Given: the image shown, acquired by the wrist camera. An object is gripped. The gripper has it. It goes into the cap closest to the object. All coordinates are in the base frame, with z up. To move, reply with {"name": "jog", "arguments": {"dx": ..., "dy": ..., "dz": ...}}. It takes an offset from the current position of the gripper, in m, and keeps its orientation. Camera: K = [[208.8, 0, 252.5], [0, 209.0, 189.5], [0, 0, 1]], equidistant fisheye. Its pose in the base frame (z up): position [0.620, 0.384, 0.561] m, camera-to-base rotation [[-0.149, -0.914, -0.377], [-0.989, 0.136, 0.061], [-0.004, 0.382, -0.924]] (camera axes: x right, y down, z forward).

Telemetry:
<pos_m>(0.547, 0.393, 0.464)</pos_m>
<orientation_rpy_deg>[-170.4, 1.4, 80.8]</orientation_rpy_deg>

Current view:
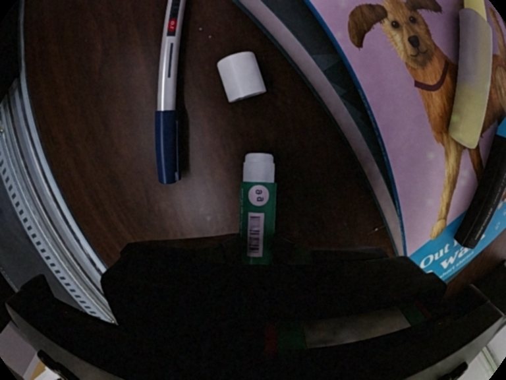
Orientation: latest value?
[-170.4, 1.4, 80.8]
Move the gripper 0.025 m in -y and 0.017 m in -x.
{"name": "jog", "arguments": {"dx": -0.017, "dy": -0.025, "dz": 0.000}}
